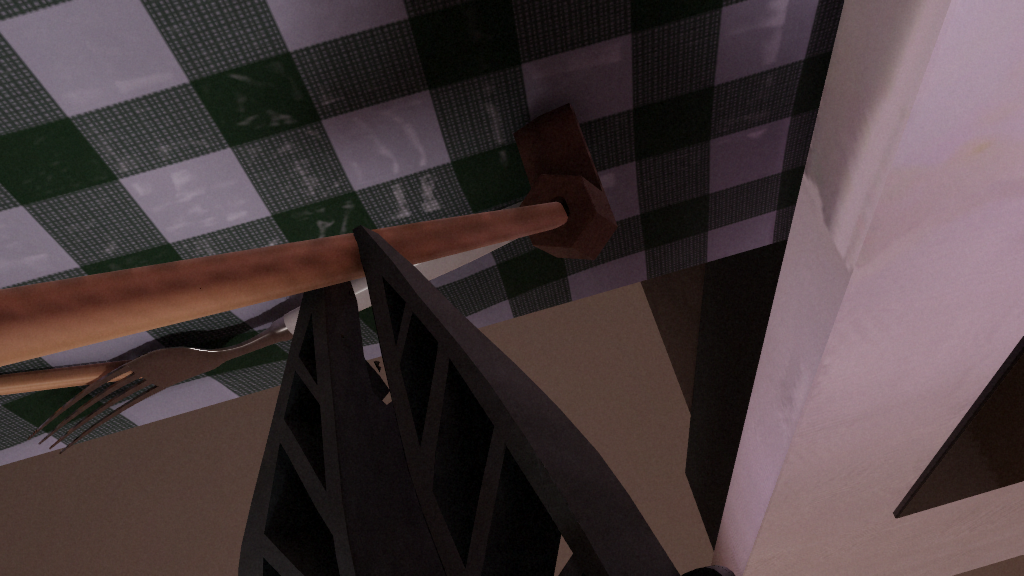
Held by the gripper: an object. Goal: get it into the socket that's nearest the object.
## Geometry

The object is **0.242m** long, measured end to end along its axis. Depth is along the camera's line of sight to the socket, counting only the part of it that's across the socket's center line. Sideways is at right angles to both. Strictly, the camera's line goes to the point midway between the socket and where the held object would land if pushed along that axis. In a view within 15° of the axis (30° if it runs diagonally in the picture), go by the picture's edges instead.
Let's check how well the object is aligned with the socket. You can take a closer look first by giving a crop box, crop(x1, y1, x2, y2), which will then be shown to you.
crop(500, 150, 620, 270)
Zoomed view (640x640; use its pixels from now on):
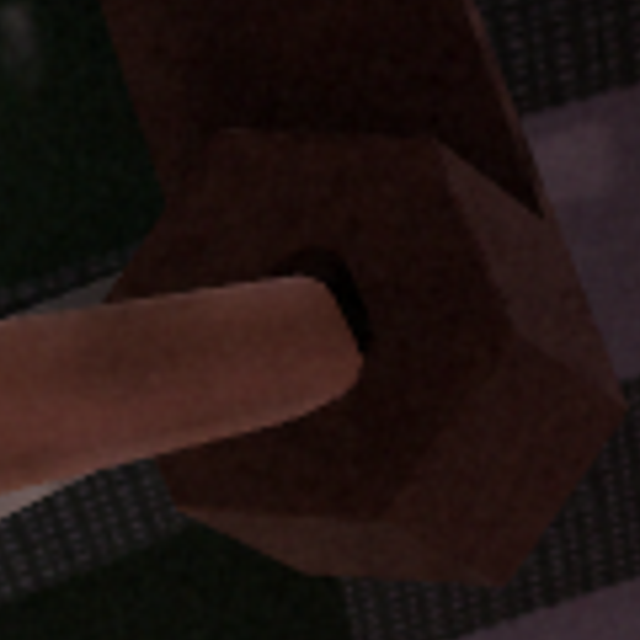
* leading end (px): [295, 348]
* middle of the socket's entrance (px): [299, 321]
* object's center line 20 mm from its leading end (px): [187, 370]
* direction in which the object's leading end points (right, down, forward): [0.28, -0.12, 0.95]
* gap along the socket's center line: 1.12 cm
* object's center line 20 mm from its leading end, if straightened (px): [143, 257]
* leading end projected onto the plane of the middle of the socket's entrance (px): [371, 394]

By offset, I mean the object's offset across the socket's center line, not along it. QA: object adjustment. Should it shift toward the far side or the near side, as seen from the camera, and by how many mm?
Far side, 5.3 mm

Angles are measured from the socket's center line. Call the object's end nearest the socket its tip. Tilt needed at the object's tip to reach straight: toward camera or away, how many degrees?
Toward, 12.7°

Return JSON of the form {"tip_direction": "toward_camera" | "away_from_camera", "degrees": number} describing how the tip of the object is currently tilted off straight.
{"tip_direction": "away_from_camera", "degrees": 12.7}

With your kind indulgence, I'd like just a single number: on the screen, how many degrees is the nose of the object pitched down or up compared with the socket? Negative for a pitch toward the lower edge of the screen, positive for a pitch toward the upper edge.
+9.2°
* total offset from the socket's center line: 0.54 cm
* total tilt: 15.6°
